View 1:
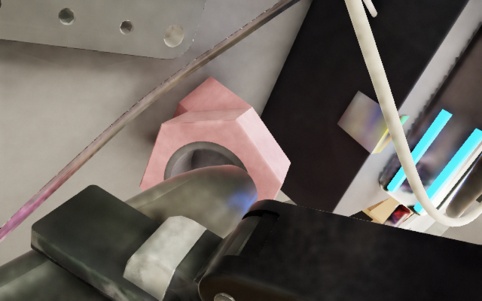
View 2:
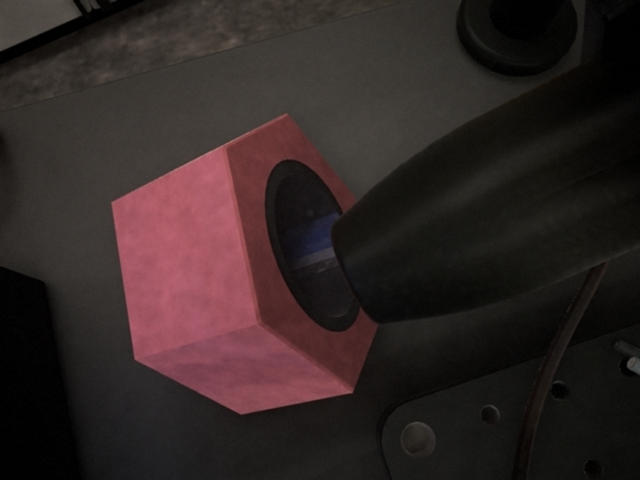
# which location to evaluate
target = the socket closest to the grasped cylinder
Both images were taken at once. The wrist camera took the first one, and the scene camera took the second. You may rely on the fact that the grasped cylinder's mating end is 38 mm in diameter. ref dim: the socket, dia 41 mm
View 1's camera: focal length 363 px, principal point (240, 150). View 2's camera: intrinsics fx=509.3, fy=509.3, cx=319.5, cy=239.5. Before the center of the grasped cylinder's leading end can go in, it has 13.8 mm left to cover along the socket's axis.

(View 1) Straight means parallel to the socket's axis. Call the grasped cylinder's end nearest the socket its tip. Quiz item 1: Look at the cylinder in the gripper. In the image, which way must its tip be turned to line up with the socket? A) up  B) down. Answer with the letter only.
B

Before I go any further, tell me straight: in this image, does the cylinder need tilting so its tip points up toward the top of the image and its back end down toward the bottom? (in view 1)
No

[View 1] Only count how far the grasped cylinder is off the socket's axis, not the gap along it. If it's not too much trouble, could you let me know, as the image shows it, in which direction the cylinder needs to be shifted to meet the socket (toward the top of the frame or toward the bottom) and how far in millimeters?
Toward the bottom of the frame, 6.0 mm

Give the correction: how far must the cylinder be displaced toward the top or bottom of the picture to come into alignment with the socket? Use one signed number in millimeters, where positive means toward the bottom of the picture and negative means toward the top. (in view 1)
+6.0 mm

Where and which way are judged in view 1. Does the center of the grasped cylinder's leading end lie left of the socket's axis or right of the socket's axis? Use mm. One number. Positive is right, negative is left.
19.6

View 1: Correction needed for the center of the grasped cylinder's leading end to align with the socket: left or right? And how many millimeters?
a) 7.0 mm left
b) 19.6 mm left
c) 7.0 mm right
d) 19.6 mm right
b

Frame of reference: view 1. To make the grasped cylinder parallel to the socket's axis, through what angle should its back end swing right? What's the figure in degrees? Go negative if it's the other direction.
17

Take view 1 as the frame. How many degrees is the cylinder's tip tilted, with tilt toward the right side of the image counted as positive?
17°

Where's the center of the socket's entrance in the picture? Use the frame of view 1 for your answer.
(206, 186)

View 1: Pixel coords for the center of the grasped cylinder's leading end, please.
(235, 188)

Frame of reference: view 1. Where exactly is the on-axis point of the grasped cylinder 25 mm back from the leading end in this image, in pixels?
(204, 211)

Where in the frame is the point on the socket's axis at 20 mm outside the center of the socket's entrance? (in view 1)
(192, 201)

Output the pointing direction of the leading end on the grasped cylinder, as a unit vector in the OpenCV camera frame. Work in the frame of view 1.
[0.51, -0.30, 0.81]

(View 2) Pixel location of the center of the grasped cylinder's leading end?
(350, 276)

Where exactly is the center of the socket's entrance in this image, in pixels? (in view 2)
(319, 243)

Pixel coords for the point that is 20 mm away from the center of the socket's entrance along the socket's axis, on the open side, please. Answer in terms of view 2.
(385, 220)

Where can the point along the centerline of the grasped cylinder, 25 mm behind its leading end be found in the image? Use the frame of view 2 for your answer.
(452, 228)

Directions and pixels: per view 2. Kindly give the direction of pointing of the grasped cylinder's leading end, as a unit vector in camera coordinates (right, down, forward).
[-0.88, 0.43, 0.18]

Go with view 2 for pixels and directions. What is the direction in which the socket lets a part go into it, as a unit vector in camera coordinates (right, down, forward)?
[-0.85, 0.30, 0.44]

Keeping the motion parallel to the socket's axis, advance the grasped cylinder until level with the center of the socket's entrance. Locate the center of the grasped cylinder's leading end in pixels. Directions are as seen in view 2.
(300, 291)

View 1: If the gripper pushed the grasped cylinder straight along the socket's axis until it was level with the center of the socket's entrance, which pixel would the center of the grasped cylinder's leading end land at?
(242, 178)

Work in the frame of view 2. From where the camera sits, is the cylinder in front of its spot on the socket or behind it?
in front
